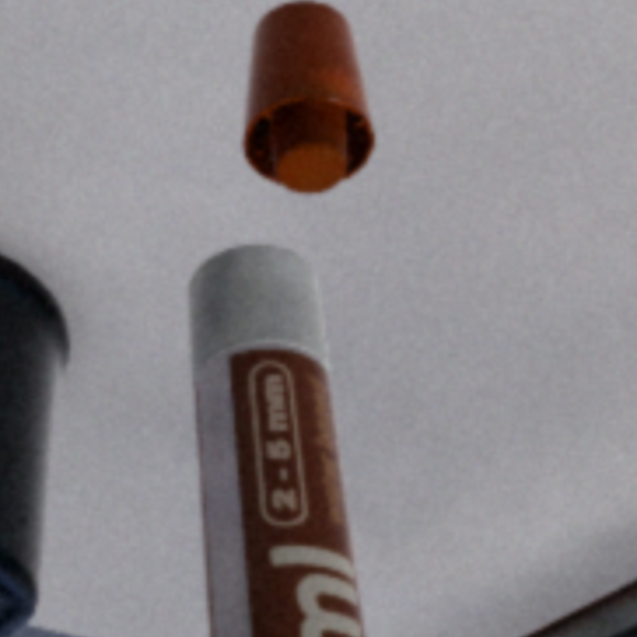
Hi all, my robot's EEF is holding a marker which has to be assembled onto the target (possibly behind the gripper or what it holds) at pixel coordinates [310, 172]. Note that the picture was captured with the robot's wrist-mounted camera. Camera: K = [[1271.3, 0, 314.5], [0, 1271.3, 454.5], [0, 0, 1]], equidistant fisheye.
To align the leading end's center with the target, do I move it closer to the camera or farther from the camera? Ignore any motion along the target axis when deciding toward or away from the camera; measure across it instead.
Closer

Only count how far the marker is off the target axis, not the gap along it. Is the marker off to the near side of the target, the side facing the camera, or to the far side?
far

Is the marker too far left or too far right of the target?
left

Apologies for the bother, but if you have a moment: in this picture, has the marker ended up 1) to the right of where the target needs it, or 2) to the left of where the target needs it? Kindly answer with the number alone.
2

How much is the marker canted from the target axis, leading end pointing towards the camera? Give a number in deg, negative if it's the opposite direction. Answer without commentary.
-3

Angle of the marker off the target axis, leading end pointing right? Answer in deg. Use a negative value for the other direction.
-3

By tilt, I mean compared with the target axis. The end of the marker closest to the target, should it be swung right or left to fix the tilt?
It should be swung right.
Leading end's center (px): (252, 288)
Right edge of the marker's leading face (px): (318, 283)
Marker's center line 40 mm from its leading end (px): (278, 547)
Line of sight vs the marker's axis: 48°
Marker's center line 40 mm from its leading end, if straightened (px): (259, 557)
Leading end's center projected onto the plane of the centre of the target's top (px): (251, 216)
